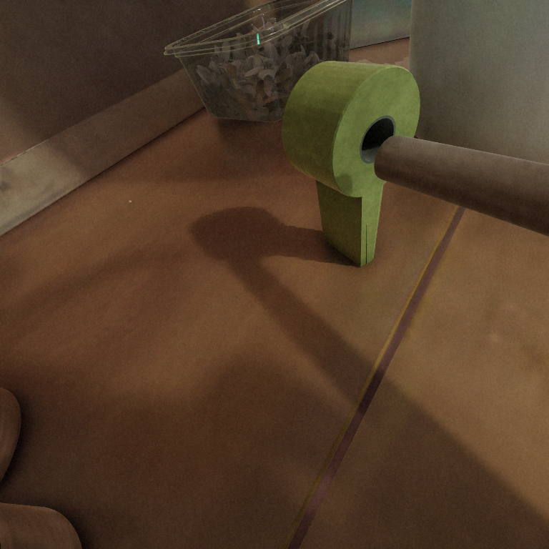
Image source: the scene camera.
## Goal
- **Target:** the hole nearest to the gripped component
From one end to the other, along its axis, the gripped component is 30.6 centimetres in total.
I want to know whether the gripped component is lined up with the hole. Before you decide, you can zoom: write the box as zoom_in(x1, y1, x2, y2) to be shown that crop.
zoom_in(250, 90, 510, 350)
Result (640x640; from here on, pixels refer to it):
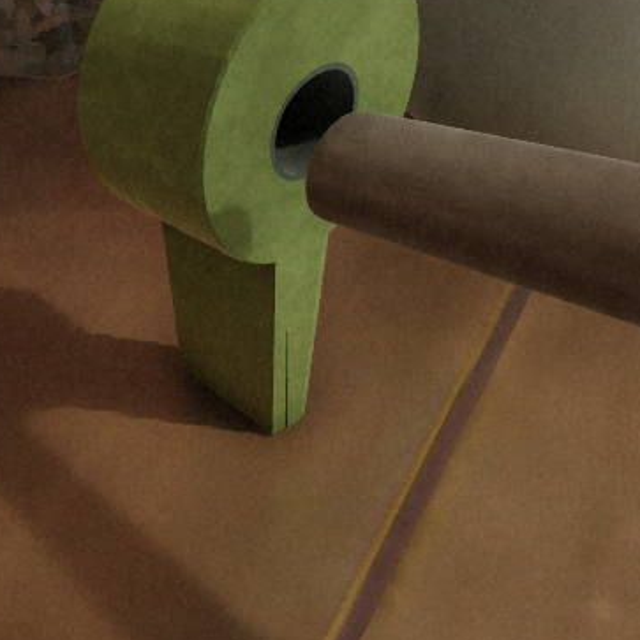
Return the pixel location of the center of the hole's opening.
(315, 123)
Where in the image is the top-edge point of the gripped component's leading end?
(348, 109)
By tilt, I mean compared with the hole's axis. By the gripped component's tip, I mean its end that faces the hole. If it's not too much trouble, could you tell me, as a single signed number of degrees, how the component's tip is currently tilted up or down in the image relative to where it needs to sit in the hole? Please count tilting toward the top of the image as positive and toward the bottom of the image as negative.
-3°
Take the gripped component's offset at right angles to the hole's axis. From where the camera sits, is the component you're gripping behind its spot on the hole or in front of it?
In front
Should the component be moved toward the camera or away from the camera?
away from the camera
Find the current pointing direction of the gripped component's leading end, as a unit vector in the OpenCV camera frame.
[-0.58, -0.50, 0.65]
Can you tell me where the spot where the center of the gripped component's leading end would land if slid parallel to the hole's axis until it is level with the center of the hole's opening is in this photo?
(261, 139)
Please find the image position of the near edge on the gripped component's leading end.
(300, 154)
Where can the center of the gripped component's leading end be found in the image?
(327, 162)
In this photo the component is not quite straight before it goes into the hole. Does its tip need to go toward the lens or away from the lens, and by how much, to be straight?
Away from the lens, 3°
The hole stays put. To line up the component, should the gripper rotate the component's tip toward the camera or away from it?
Rotate the tip 3° away from the camera.
